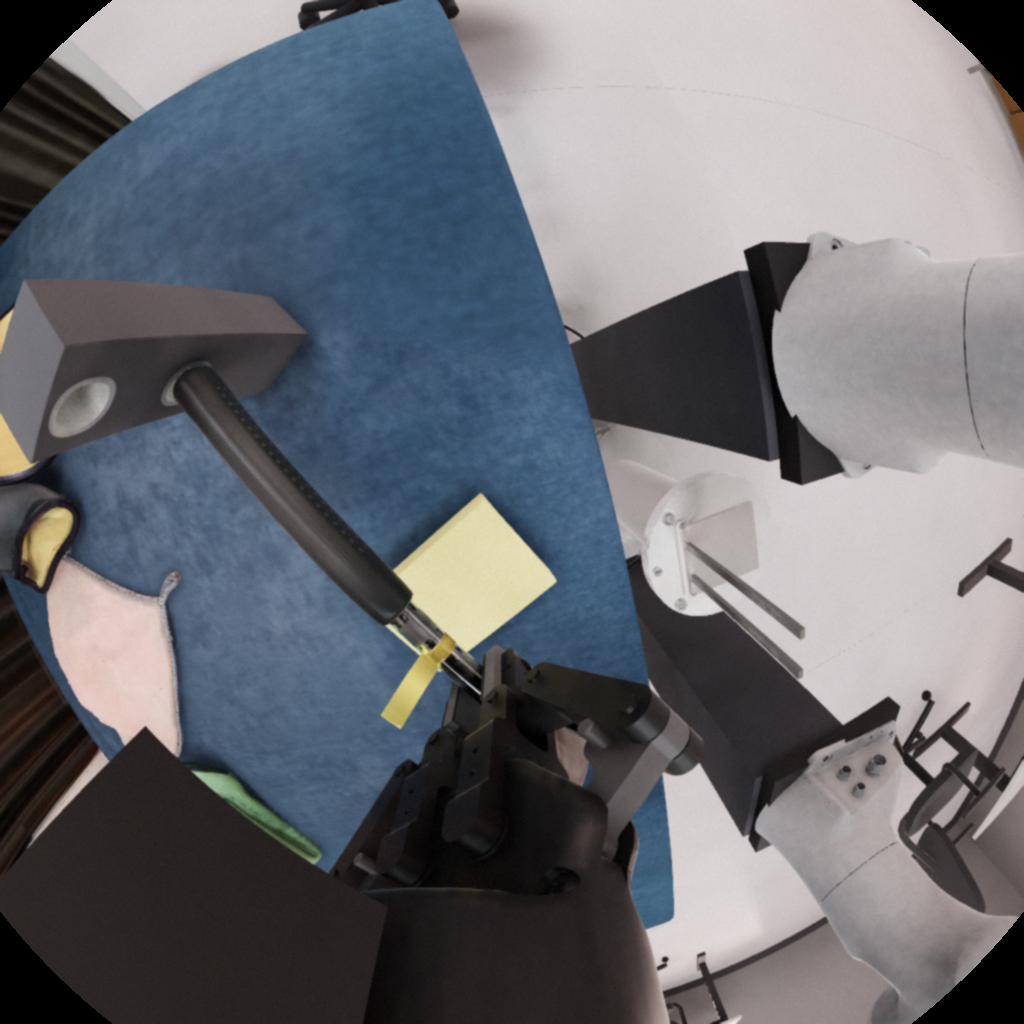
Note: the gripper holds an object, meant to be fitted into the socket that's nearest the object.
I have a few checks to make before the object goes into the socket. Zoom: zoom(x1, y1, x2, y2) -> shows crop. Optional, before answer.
zoom(70, 250, 340, 520)
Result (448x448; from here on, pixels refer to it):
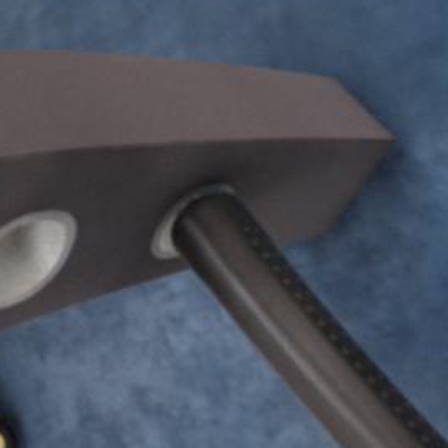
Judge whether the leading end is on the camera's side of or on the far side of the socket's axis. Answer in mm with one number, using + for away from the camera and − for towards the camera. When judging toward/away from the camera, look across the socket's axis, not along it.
-8.9
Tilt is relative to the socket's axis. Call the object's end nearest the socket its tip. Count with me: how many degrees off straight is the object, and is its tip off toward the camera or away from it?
4.8 degrees, away from the camera.
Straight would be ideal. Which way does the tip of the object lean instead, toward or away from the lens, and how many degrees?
Away from the lens, 4.8°
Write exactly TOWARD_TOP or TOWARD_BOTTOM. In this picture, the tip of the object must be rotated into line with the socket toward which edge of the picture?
TOWARD_BOTTOM
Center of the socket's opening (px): (193, 221)
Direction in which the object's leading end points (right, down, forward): [-0.68, -0.71, -0.15]
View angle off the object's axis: 58.4 deg
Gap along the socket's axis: 5.4 mm
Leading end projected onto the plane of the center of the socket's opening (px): (191, 202)
